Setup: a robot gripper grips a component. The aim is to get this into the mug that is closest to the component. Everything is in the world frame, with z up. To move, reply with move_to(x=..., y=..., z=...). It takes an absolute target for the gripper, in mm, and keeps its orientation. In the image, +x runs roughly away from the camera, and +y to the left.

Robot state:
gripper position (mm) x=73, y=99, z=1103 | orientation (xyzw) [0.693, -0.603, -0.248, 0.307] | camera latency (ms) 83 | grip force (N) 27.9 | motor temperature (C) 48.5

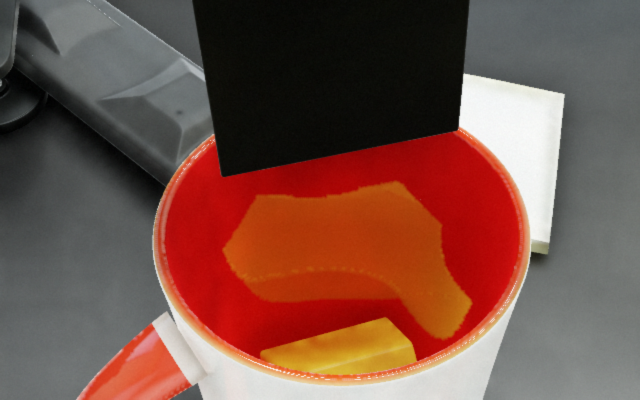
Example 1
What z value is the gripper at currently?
1103 mm
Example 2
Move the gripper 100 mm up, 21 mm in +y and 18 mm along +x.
move_to(x=91, y=120, z=1203)
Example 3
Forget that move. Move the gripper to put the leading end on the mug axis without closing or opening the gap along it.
move_to(x=61, y=96, z=1103)
